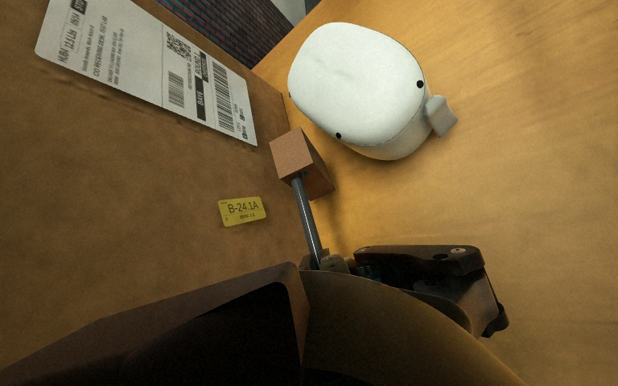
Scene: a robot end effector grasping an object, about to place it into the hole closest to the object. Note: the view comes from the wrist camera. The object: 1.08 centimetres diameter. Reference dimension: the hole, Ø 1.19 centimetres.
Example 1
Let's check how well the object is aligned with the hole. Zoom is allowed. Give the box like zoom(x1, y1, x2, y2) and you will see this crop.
zoom(230, 130, 330, 230)
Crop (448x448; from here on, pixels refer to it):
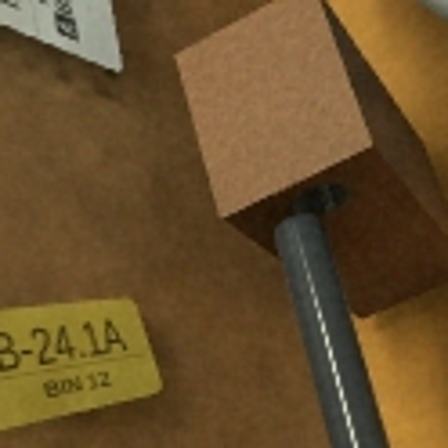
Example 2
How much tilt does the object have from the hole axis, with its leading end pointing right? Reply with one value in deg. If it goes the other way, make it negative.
1
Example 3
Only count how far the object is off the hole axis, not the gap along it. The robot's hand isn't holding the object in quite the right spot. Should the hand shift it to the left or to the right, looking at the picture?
It should shift it to the right.
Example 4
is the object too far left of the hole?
yes
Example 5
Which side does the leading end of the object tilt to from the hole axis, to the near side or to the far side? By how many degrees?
4° to the far side
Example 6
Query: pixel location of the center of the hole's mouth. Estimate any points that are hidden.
[321, 200]
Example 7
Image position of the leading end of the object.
[297, 224]
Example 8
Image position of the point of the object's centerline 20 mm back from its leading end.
[320, 305]
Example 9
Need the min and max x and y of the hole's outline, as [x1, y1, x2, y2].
[294, 184, 347, 215]
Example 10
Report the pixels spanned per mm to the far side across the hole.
2.3
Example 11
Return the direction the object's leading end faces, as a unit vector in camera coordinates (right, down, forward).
[-0.26, -0.85, 0.46]
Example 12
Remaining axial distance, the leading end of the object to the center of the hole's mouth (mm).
2.7 mm
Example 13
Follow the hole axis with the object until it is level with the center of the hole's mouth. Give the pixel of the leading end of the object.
[294, 214]
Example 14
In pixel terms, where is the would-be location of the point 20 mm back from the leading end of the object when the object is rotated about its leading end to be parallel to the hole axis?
[323, 307]
